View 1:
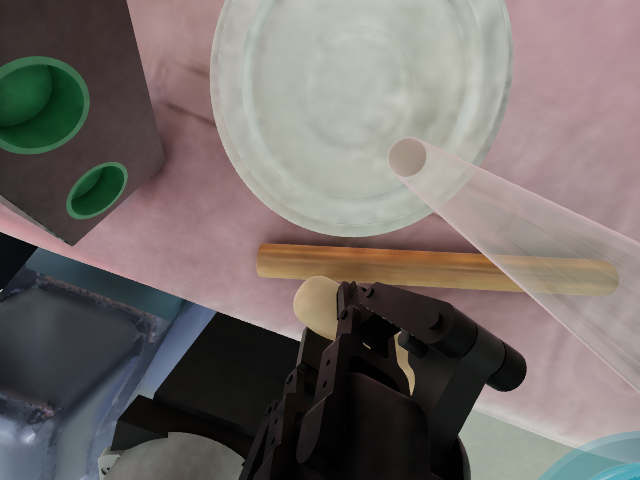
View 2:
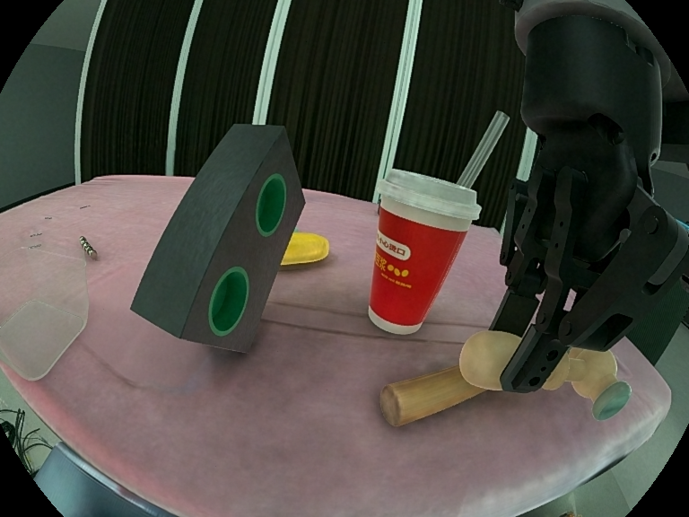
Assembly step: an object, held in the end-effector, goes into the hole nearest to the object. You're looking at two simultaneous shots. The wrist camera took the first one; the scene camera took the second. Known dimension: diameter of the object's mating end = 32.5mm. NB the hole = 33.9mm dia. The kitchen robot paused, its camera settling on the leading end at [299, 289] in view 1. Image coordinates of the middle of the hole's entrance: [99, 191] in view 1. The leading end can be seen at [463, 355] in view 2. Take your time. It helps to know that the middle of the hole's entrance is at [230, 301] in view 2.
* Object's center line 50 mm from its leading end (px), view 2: [534, 366]
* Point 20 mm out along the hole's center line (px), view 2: [262, 313]
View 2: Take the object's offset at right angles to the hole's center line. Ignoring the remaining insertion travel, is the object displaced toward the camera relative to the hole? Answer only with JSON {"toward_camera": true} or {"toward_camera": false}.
{"toward_camera": false}
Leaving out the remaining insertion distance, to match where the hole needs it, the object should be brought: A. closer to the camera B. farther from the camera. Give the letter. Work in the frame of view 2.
A
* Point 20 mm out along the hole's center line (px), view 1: [131, 210]
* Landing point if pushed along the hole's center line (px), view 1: [113, 170]
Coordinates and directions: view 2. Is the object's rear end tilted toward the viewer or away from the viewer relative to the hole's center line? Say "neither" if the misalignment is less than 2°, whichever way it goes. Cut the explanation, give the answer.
neither
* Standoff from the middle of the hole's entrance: 128.6 mm
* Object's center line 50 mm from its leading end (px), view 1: [363, 330]
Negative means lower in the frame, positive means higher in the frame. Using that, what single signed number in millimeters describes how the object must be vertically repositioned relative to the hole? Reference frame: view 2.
-5.3 mm
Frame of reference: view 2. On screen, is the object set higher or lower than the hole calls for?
higher
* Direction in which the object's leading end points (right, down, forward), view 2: [-0.96, -0.23, 0.15]
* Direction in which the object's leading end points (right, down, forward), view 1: [-0.82, -0.56, -0.11]
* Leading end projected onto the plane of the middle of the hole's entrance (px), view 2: [243, 296]
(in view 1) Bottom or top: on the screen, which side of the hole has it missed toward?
top
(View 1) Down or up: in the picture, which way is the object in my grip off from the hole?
up
